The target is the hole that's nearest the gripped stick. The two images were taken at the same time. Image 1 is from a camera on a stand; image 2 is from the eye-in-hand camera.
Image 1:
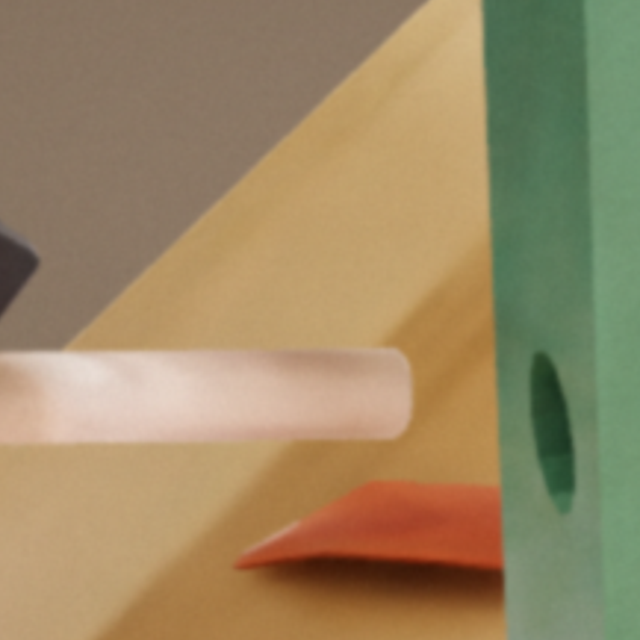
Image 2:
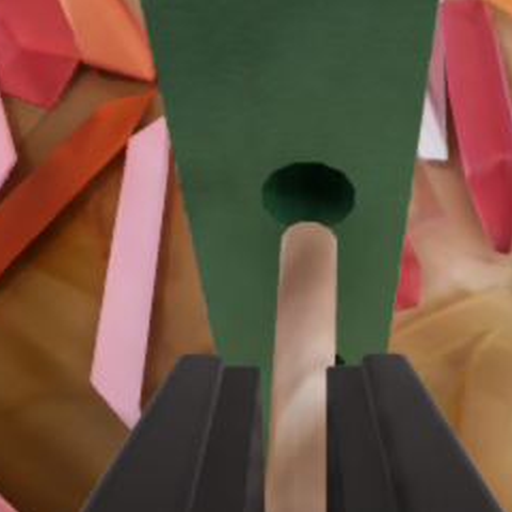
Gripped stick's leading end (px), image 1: (403, 393)
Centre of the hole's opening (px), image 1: (552, 432)
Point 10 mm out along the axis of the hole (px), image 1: (427, 452)
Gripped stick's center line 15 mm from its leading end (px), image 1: (212, 395)
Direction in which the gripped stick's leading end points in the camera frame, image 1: [0.96, -0.02, 0.27]
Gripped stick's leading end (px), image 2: (309, 239)
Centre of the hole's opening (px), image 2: (308, 197)
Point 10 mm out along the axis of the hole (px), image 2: (308, 257)
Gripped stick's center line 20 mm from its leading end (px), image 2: (304, 365)
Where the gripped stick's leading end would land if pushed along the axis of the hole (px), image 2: (309, 167)
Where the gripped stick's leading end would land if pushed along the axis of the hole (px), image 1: (550, 370)

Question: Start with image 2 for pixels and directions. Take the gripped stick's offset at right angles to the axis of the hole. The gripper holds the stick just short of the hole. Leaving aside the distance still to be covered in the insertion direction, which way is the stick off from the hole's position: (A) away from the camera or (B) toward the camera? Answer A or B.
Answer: B

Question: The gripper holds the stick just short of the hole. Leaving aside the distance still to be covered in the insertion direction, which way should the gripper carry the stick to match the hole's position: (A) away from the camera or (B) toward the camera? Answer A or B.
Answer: A

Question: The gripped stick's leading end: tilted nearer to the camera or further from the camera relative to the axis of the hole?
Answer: Further

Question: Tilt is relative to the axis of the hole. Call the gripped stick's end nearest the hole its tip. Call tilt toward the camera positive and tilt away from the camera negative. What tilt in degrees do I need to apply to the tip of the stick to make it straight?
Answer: +8°

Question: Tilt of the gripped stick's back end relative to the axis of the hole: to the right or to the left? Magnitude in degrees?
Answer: 1° left

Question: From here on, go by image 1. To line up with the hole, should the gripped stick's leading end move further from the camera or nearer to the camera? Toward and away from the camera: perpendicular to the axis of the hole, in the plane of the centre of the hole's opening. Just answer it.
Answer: Further

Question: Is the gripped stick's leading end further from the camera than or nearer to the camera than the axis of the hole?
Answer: Nearer
